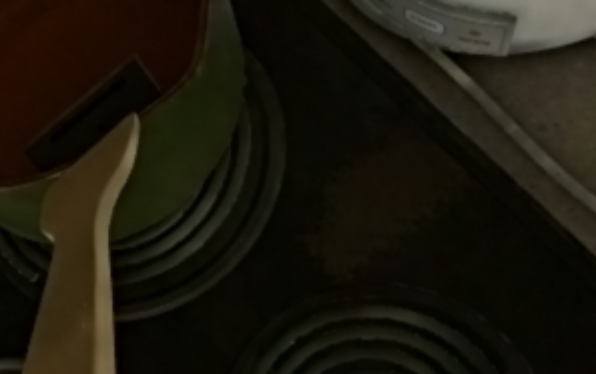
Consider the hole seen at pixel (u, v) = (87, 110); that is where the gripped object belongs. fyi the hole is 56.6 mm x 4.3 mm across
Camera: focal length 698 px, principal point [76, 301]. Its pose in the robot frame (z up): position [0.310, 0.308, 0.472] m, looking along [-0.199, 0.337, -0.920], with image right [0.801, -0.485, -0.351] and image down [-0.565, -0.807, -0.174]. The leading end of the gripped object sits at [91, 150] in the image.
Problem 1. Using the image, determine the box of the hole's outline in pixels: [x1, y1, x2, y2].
[48, 76, 127, 143]

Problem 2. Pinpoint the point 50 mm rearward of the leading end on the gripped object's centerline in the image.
[88, 179]

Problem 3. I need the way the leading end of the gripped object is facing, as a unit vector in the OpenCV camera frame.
[0.05, -0.44, 0.90]

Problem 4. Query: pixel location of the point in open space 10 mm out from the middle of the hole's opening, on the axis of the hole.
[86, 113]

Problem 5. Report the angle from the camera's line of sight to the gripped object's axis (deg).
13.8°

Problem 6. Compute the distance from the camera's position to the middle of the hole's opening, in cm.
43.0 cm

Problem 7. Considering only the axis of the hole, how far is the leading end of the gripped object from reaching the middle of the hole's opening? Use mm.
Unclear from nearly end-on: about 69 to 113 mm. A look from the side would help.

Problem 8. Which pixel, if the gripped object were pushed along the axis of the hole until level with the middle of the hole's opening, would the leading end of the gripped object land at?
[99, 117]

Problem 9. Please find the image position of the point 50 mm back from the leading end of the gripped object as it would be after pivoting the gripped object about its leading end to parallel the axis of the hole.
[85, 177]

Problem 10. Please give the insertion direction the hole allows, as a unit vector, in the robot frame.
[0.11, 0.61, -0.79]

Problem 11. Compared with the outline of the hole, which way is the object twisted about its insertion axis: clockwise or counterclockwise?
It's twisted counterclockwise.

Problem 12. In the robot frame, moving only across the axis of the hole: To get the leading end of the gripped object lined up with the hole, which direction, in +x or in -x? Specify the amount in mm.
-x, 3.8 mm

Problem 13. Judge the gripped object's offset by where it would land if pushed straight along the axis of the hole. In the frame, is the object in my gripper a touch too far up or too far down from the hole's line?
down

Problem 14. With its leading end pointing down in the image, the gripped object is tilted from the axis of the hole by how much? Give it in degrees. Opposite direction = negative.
-1.2

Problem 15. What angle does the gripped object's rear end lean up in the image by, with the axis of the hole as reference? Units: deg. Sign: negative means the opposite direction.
-1.2
